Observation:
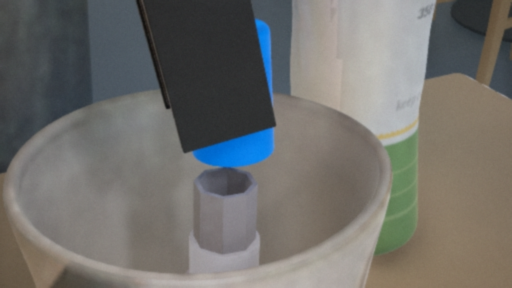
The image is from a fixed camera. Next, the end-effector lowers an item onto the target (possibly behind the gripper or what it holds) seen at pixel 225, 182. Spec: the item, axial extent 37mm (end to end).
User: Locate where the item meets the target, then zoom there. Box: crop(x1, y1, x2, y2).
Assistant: crop(160, 110, 290, 240)
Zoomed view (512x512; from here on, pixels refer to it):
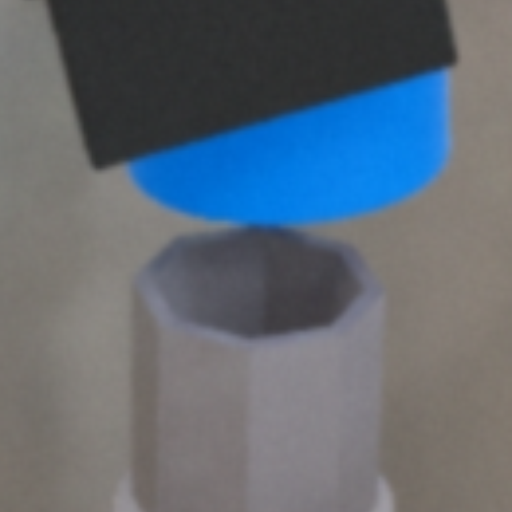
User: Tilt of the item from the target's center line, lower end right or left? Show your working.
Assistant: Lower end at (288, 156)
10 mm back along its center line: (281, 32)
If it were straight, that would be at (291, 35)
The difference has a component of 9.7 px left
At about 13.68 px/mm, that's 9.7 / 13.68 = 0.7 mm
Its tail end leans asin(0.7 / 10) = 4° that way, so its lower end points right
Answer: Right
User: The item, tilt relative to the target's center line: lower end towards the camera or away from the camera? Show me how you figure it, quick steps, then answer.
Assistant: If it were straight, the item would be seen about 62° from end-on
It's seen about 65° from end-on
Its tail end leans 65 - 62 = 3° away from the camera, so its lower end points towards the camera
Answer: Towards
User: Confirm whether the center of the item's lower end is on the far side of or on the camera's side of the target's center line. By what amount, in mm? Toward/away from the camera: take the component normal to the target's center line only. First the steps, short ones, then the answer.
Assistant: Lower end at (288, 156), target at (258, 284)
Gap along the axis ≈ 9.6 mm
Pushed straight on, it lands at (285, 268)
Its miss has a component of 16.0 px away from the camera
Scale that way ≈ 6.6 px/mm
Offset = 16.0 / 6.6 = 2.4 mm
Answer: 2.4 mm to the far side
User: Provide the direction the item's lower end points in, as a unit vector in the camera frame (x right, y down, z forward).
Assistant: [0.04, 0.91, 0.42]
